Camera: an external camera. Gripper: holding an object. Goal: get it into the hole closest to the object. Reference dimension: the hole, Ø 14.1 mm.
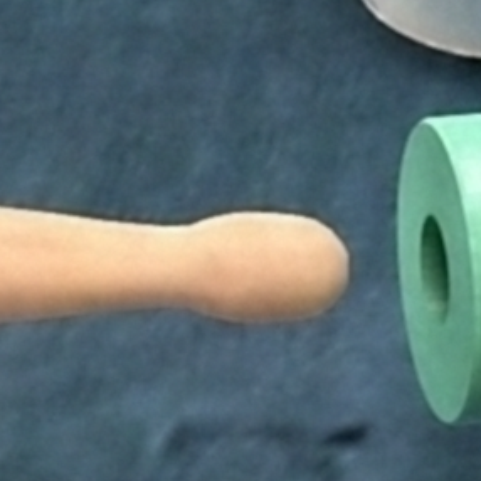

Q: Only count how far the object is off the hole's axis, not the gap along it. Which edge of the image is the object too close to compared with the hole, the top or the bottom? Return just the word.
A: top
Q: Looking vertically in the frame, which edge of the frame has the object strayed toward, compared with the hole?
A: The top edge
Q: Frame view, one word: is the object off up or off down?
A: up
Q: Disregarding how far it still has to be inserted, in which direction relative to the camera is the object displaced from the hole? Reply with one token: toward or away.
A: toward
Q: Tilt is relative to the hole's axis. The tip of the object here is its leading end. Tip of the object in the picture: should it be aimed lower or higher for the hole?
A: higher
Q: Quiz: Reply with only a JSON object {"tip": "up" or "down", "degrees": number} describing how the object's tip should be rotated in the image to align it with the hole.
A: {"tip": "up", "degrees": 6}
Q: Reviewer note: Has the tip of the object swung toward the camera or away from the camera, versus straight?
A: The tip has swung 15° toward the camera.
